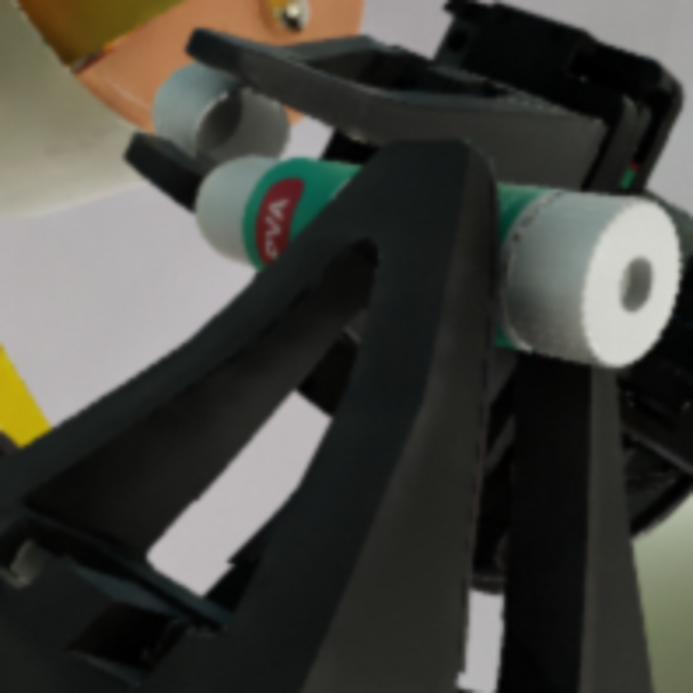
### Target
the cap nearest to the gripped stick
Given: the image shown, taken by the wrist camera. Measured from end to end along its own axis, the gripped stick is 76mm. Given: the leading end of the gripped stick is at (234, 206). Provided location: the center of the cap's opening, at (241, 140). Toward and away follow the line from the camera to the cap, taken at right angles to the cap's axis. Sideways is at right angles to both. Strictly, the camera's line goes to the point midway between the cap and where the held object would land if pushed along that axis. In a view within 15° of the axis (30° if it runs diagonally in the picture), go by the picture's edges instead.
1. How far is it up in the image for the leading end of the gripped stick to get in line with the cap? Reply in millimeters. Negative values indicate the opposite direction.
9.6
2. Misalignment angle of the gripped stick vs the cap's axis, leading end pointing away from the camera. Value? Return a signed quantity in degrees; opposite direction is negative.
-1
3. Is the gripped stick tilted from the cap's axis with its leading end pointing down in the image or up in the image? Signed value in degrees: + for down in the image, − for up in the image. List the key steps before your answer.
Leading end at (234, 206)
50 mm back along its center line: (465, 256)
If it were straight, that would be at (406, 342)
The difference has a component of 104.2 px up in the image
At about 8.14 px/mm, that's 104.2 / 8.14 = 12.8 mm
Its rear end leans asin(12.8 / 50) = 15° that way, so its leading end points down in the image
Answer: 15
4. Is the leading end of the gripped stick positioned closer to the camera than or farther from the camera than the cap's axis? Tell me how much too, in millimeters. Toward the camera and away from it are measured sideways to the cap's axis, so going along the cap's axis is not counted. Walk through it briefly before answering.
Leading end at (234, 206), cap at (241, 140)
Gap along the axis ≈ 18.5 mm
Pushed straight in, it lands at (190, 169)
Its miss has a component of 20.8 px closer to the camera
Scale that way ≈ 4.92 px/mm
Offset = 20.8 / 4.92 = 4.2 mm
Answer: 4.2 mm closer
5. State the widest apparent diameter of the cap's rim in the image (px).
99
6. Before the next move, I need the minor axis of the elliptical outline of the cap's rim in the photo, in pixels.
85
